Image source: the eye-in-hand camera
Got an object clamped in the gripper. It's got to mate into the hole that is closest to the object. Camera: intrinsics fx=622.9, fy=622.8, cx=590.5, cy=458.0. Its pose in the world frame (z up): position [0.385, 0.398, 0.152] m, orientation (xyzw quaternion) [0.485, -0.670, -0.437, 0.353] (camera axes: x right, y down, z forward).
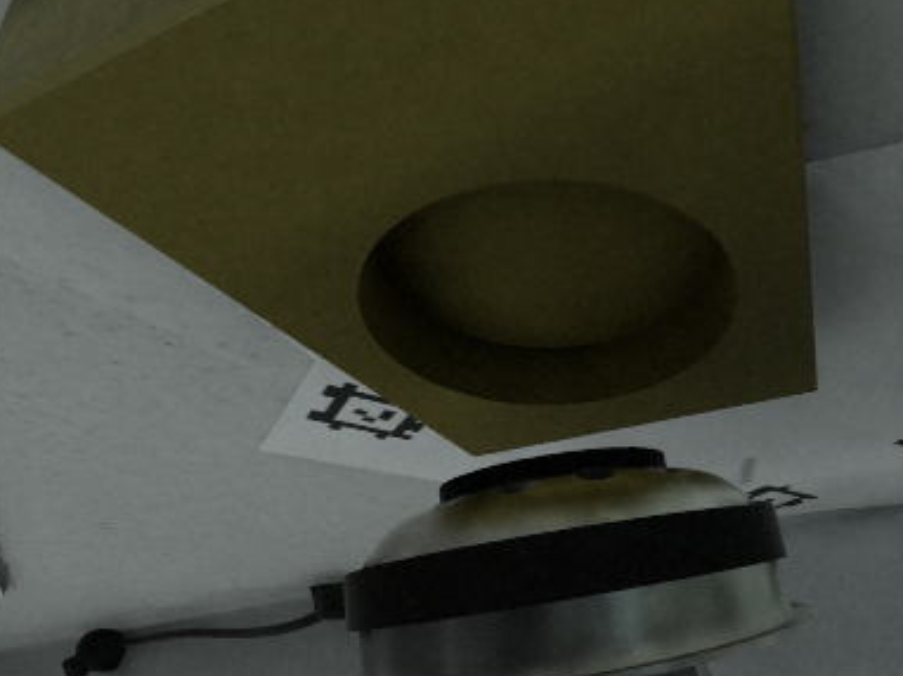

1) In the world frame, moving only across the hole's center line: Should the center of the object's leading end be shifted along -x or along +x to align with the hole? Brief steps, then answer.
Move right ≈ 0.6 mm, along [-0.32, -0.95, 0.00]
Move to the far side ≈ 7.9 mm, along [-0.95, 0.32, 0.00]
x: 0.6 × -0.32 + 7.9 × -0.95 = -7.7 mm
Answer: -x

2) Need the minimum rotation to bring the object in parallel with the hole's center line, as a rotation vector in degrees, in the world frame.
[-3, 13, 0]

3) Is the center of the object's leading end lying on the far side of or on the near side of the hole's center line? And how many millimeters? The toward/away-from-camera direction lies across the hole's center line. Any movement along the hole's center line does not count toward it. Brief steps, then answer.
Leading end at (553, 475), hole at (551, 322)
Gap along the axis ≈ 38.9 mm
Pushed straight in, it lands at (548, 301)
Its miss has a component of 21.5 px to the near side
Scale that way ≈ 2.72 px/mm
Offset = 21.5 / 2.72 = 7.9 mm
Answer: Near side, 7.9 mm

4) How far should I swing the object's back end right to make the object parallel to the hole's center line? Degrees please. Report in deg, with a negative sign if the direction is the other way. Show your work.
Leading end at (553, 475)
30 mm back along its center line: (579, 638)
If it were straight, that would be at (557, 641)
The difference has a component of 21.7 px right
At about 5.75 px/mm, that's 21.7 / 5.75 = 3.8 mm
Its back end leans asin(3.8 / 30) = 7° that way, so its leading end points left
Answer: -7

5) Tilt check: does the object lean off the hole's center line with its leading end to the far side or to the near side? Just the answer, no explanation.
Near side

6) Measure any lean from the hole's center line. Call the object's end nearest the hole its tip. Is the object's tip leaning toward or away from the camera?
It's leaning toward the camera.

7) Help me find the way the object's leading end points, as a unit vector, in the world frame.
[0.22, 0.06, -0.97]
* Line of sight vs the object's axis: 81°
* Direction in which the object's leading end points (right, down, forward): [-0.16, -0.97, 0.17]
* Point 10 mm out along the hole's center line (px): (553, 362)
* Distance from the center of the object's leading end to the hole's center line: 7.9 mm
